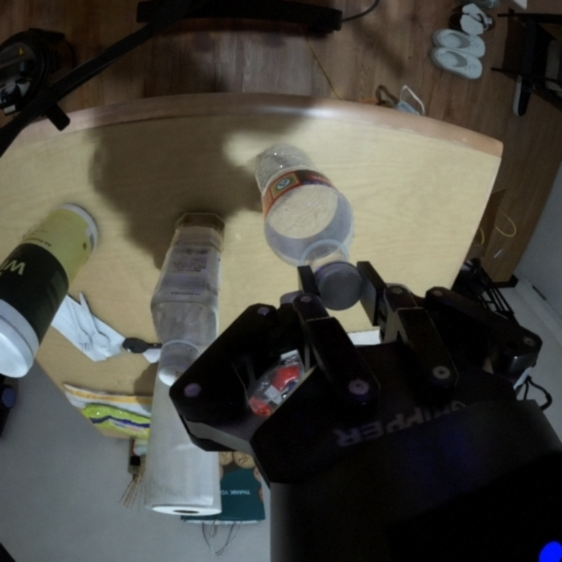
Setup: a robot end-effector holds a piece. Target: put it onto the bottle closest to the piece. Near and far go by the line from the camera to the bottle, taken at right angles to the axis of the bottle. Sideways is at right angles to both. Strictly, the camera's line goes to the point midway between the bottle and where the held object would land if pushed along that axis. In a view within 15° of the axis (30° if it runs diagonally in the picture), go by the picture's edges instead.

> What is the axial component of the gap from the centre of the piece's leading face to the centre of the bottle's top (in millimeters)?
13.6

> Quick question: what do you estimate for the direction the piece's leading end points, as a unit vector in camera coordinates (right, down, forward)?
[-0.02, -0.41, 0.91]

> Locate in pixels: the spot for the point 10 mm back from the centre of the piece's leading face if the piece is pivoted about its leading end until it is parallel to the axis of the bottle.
(340, 294)

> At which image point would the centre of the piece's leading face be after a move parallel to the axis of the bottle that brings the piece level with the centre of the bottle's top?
(329, 268)

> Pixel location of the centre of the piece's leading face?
(335, 283)

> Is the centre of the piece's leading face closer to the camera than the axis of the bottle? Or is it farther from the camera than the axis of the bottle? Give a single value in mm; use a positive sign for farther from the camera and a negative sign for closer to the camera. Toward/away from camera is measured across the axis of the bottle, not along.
0.6

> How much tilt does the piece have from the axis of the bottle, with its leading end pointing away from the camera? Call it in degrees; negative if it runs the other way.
16

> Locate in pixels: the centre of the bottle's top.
(329, 268)

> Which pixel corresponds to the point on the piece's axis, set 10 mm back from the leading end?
(339, 290)
